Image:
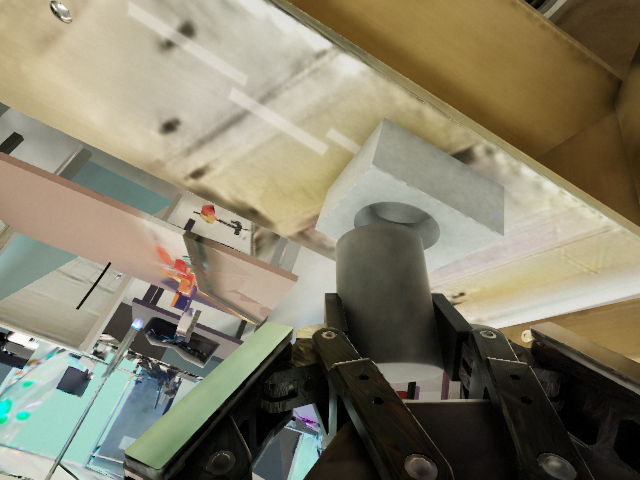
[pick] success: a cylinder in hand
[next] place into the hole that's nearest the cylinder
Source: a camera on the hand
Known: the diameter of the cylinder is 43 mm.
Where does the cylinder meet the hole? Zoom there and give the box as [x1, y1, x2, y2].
[250, 150, 500, 400]
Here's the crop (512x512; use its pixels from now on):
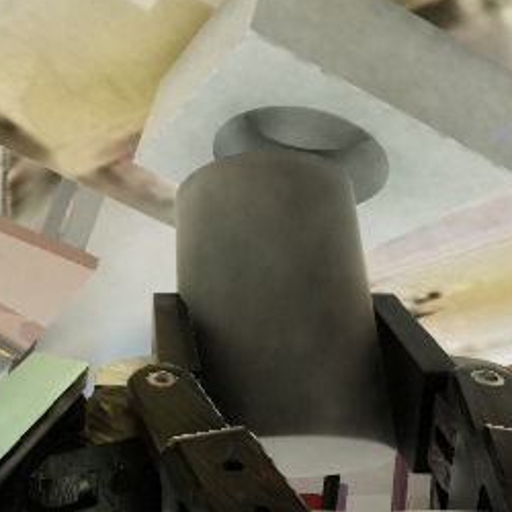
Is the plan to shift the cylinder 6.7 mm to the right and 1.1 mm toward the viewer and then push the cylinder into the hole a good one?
No. Swing the cylinder's rear end 15° to the left, pivoting on its leading end. Then make that move, and push it straight in.
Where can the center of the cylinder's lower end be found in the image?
(262, 197)
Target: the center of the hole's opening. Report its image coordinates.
(297, 162)
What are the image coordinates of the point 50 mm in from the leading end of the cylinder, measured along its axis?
(281, 402)
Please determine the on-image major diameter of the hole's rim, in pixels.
178 px
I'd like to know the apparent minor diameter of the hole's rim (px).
101 px
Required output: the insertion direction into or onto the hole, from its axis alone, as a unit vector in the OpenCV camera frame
[0.27, -0.82, 0.51]
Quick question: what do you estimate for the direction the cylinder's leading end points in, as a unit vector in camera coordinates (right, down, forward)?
[0.01, -0.85, 0.52]
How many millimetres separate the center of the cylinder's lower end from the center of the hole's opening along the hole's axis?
11.4 mm
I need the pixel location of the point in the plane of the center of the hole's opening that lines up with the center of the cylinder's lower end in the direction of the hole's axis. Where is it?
(270, 160)
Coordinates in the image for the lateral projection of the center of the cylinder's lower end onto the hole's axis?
(290, 200)
